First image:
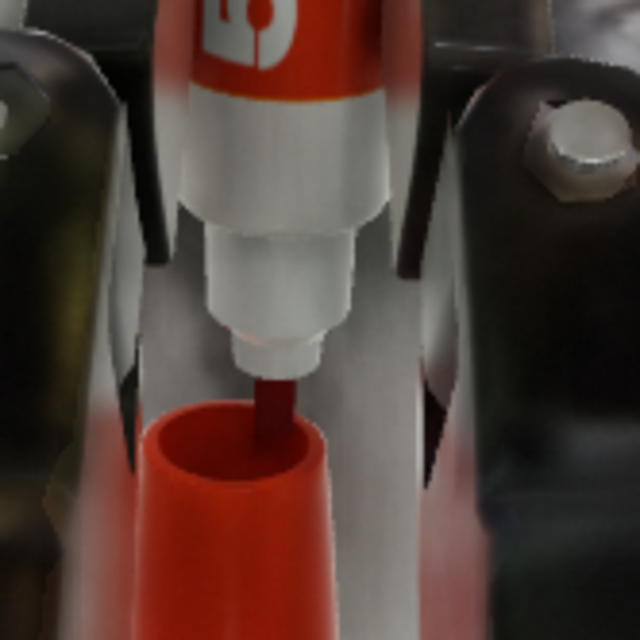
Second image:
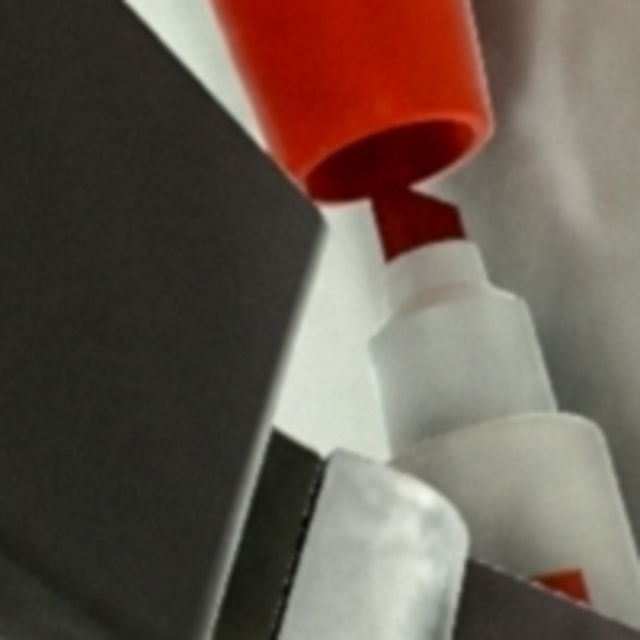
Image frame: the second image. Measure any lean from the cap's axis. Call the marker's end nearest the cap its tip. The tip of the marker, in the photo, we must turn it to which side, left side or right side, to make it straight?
left
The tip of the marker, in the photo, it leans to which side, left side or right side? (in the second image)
right
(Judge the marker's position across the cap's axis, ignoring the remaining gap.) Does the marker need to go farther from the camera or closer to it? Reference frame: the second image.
Closer to the camera, by 3.8 mm.
